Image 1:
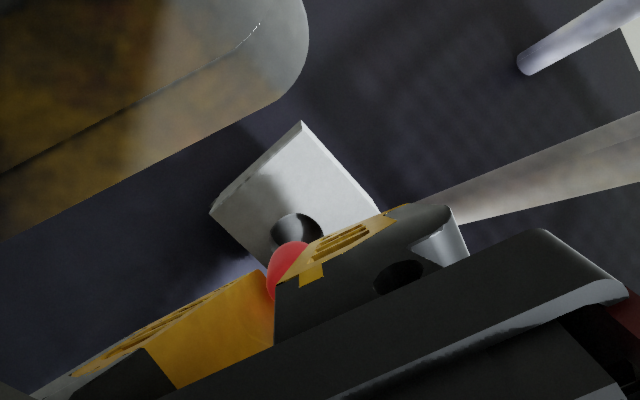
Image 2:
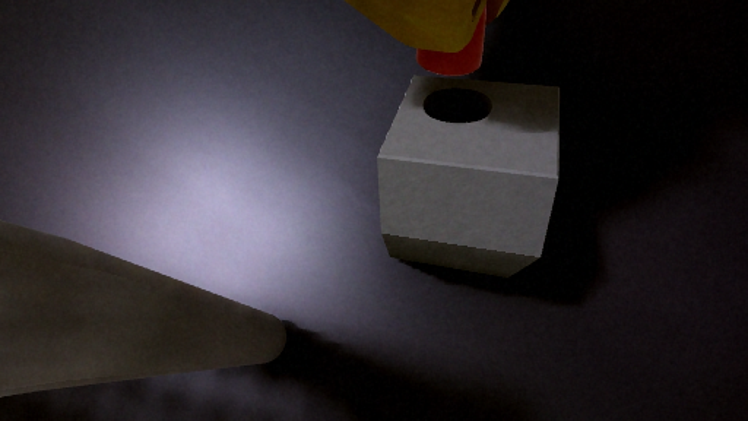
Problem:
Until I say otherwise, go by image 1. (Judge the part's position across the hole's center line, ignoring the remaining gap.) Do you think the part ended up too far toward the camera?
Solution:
No

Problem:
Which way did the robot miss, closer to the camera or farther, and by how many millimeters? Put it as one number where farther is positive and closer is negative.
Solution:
+4 mm

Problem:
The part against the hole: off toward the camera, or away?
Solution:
away

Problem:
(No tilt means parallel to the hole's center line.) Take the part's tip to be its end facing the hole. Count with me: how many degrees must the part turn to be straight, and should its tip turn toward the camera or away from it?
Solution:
3.3 degrees, toward the camera.

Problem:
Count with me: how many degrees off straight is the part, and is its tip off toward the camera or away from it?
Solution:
3.3 degrees, away from the camera.

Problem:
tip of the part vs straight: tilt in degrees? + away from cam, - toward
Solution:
+3.3°

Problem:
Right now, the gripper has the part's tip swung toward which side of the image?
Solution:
Right

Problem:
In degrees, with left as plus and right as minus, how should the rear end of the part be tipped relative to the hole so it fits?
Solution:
-3.0°

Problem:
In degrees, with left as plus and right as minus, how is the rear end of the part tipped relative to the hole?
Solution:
+3.0°
